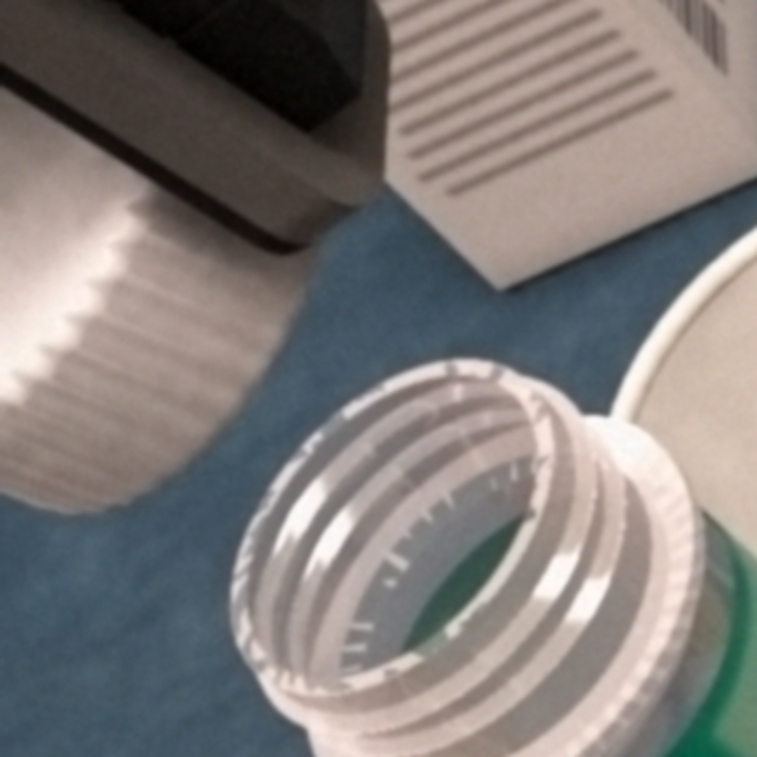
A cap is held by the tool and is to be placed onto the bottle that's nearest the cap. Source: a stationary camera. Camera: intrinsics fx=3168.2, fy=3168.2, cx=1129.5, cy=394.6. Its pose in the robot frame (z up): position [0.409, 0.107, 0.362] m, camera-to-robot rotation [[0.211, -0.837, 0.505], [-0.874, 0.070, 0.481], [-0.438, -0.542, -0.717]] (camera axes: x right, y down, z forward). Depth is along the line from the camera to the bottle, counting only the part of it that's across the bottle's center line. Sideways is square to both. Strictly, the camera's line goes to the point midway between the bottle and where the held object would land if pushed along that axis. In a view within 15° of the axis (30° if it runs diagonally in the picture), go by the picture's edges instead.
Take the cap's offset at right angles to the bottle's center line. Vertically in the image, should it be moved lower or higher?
Lower
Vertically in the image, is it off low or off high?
High
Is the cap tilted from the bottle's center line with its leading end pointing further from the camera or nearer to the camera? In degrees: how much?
1° nearer
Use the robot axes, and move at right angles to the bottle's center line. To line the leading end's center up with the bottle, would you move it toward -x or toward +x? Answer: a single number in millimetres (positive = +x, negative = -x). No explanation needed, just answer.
-1.5
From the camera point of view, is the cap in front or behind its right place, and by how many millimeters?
In front, 2.3 mm
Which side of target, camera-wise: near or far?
Near.
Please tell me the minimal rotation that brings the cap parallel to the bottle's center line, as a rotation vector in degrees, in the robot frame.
[9, 11, 0]
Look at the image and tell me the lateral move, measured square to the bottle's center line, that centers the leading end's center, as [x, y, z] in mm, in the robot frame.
[-1.5, 3.6, 0.0]
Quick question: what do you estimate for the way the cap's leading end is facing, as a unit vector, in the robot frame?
[0.19, -0.15, -0.97]
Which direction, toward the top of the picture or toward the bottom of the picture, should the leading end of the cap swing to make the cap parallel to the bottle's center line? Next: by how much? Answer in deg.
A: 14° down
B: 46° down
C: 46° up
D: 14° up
A
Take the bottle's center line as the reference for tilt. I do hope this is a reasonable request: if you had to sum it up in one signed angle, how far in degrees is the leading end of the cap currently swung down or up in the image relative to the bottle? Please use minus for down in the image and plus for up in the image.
+14°
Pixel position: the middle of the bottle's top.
(389, 522)
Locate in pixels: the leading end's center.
(161, 267)
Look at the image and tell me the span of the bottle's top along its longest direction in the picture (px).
398
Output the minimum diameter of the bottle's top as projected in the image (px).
245
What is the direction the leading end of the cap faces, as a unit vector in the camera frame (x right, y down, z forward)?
[0.59, 0.35, 0.72]
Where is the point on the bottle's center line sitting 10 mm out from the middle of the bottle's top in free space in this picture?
(308, 453)
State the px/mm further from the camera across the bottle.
8.1
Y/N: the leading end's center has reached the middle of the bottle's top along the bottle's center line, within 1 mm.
no
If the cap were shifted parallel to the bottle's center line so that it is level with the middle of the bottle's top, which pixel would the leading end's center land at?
(431, 502)
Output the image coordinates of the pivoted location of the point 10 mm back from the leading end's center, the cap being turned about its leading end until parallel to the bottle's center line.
(64, 183)
